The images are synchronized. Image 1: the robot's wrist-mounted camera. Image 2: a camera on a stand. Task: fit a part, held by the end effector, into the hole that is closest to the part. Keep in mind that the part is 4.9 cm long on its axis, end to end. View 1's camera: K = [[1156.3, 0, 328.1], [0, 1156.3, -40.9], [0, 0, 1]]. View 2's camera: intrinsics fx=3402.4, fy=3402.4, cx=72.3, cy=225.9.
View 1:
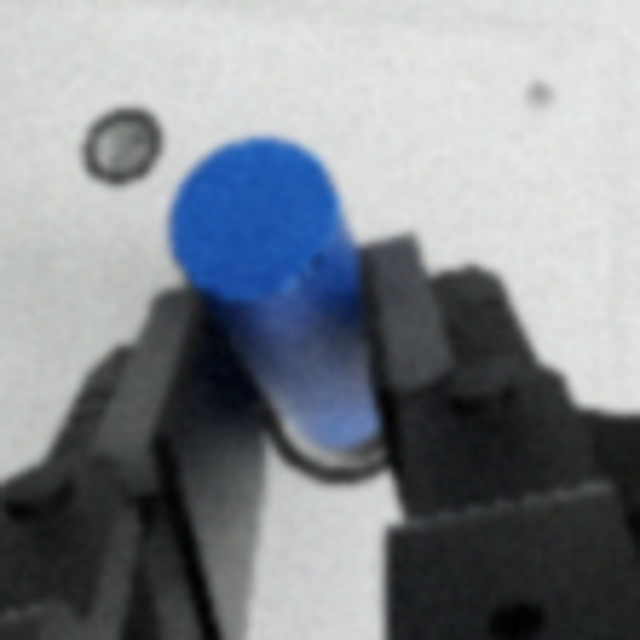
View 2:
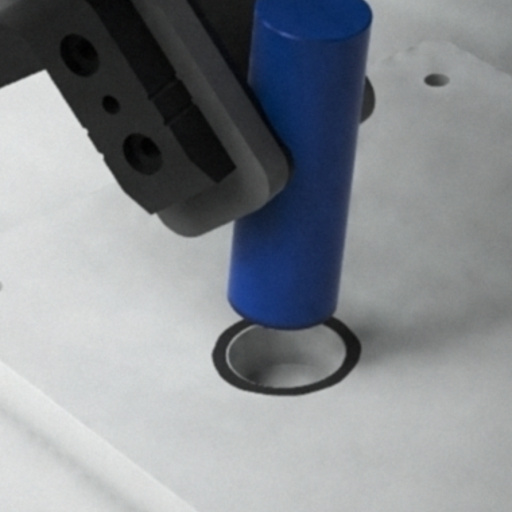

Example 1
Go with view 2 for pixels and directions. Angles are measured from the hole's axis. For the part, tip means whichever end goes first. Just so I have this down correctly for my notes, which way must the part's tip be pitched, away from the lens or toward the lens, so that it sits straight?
Toward
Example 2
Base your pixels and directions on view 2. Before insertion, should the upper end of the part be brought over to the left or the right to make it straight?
left
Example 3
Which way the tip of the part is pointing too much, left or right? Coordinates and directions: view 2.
It points too much to the left.
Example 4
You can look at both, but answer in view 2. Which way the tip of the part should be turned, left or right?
It should be turned to the right.
